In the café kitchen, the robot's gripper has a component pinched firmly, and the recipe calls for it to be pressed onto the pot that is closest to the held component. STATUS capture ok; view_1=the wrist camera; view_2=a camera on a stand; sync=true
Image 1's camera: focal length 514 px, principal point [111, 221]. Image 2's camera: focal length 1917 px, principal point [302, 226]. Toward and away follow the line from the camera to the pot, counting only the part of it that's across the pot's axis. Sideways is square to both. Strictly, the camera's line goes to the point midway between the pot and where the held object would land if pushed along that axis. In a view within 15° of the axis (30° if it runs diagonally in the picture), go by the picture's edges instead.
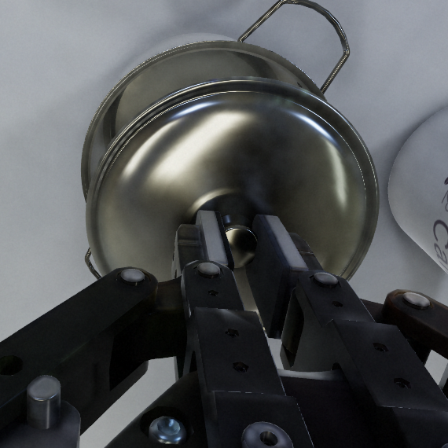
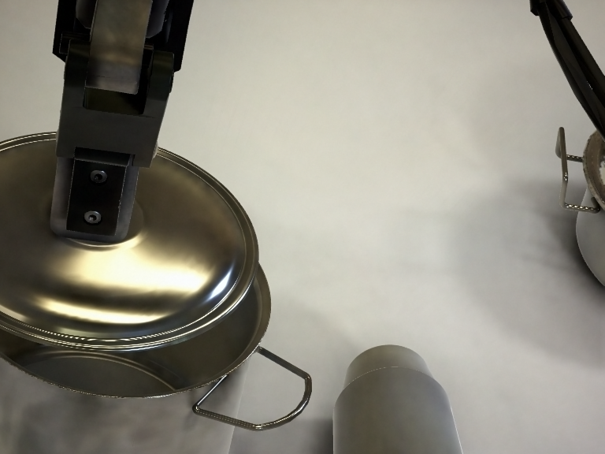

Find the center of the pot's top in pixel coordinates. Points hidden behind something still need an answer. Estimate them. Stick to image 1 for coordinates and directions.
[208, 175]
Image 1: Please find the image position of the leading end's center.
[228, 222]
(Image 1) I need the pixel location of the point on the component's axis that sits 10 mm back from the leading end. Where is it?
[232, 236]
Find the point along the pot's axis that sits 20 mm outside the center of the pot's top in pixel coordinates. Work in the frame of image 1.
[214, 195]
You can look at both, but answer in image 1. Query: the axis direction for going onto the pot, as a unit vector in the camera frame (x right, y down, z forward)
[0.06, -0.42, 0.90]
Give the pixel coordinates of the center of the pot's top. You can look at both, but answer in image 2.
[114, 283]
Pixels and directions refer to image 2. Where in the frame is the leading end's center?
[92, 236]
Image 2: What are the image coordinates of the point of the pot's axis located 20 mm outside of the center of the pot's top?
[122, 233]
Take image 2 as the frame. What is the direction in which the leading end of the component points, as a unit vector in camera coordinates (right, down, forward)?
[-0.18, 0.76, 0.62]
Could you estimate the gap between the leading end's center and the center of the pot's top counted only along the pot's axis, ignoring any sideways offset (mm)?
22.0 mm
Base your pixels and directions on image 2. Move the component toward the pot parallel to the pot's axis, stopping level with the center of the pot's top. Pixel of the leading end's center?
[83, 292]
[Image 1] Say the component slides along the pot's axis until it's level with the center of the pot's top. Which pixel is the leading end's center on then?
[219, 198]
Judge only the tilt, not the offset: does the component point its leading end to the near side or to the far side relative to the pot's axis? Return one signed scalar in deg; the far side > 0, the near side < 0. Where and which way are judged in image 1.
0
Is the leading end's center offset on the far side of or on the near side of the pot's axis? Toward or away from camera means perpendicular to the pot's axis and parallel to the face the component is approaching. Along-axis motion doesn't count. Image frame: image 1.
Far side
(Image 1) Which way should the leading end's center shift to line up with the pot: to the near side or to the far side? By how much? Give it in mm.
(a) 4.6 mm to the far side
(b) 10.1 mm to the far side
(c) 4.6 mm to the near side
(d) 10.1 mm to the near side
d
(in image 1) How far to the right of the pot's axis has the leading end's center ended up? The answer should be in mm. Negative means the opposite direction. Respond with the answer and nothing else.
1.5
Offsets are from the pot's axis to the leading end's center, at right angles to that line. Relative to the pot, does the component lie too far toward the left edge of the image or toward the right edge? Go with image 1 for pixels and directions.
It lies too far toward the right edge.
